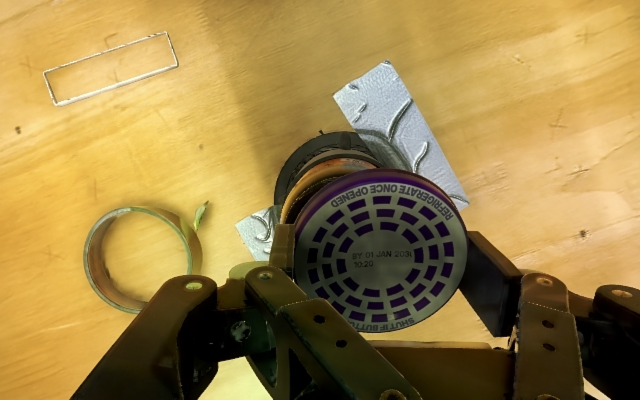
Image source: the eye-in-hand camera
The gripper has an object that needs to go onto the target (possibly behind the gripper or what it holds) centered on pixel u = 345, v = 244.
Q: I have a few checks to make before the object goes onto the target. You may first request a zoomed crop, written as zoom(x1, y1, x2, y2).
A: zoom(230, 100, 500, 370)
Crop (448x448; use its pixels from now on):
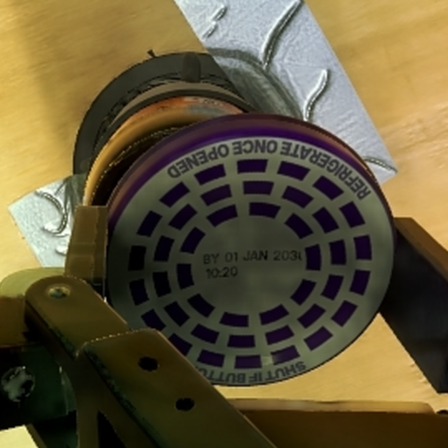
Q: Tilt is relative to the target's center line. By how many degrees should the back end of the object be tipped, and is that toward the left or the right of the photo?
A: 4°, toward the left.
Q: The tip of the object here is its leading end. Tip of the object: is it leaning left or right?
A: Left.
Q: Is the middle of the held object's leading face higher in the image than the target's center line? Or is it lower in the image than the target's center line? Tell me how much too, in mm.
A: Higher, 6.7 mm
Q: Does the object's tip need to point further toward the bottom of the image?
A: Yes
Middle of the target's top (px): [192, 239]
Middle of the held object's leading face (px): [243, 248]
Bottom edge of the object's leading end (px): [235, 365]
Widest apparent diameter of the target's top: 213 px
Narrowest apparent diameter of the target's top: 204 px
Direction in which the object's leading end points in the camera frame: [-0.03, -0.40, 0.92]
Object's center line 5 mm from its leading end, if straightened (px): [245, 254]
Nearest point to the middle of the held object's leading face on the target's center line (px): [194, 276]
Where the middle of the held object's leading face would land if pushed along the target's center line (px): [232, 216]
